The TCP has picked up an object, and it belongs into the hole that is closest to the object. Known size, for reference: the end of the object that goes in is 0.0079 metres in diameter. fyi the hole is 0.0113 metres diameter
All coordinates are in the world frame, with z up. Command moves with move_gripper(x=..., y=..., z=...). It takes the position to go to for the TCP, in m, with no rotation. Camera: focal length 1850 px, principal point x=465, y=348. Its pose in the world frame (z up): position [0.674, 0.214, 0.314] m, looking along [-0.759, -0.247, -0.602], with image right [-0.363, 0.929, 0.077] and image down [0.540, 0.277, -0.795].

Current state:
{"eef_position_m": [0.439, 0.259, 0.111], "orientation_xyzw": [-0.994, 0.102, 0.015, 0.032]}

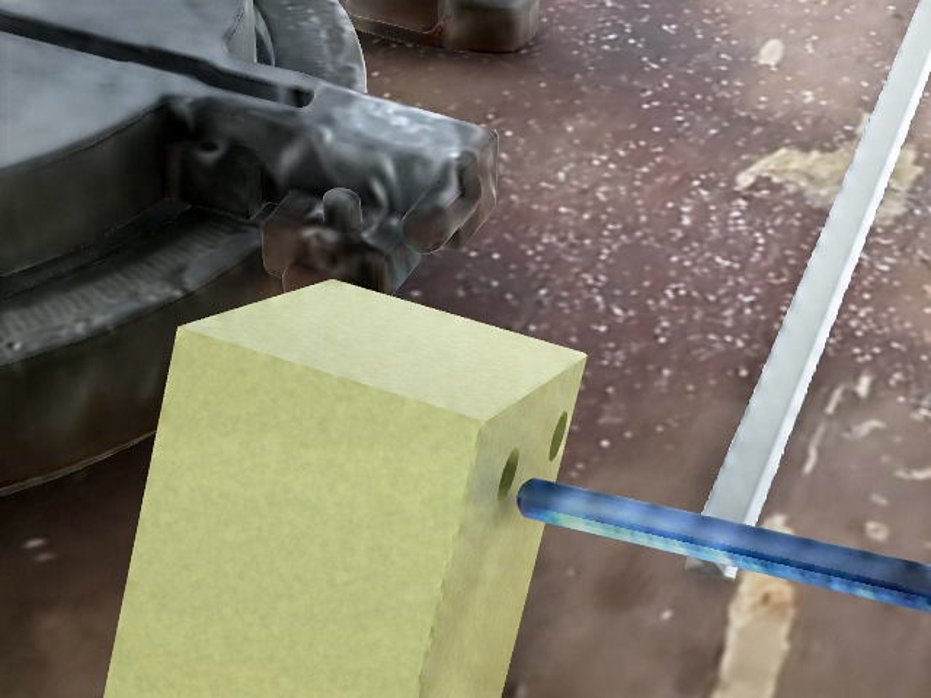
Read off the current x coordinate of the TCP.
0.439
